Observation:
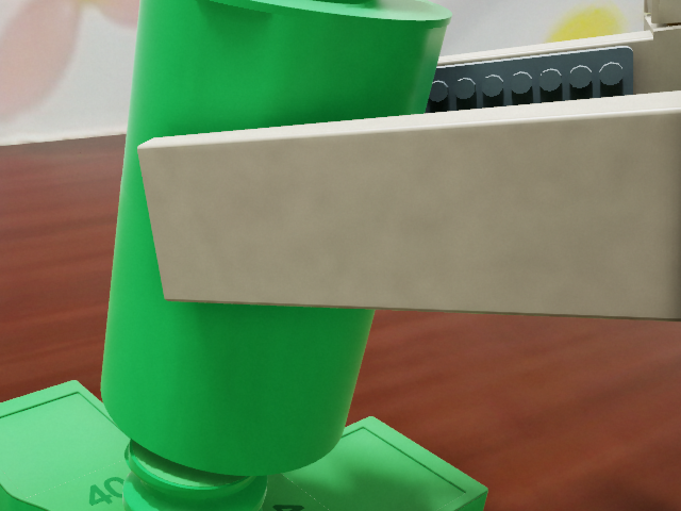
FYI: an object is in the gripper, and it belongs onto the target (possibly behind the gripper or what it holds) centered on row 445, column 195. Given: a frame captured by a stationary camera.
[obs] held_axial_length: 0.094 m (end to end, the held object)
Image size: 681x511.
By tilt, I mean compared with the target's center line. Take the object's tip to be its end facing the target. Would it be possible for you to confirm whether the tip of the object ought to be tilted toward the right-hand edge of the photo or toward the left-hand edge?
It ought to be tilted toward the right-hand edge.
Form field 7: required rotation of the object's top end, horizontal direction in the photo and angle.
Left, 4.3°
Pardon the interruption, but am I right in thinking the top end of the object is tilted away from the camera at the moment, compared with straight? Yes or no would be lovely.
No
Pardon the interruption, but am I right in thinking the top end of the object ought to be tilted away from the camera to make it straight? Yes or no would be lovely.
Yes
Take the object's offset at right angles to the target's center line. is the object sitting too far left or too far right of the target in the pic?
too far right
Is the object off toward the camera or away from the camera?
away from the camera
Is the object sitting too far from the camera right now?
Yes
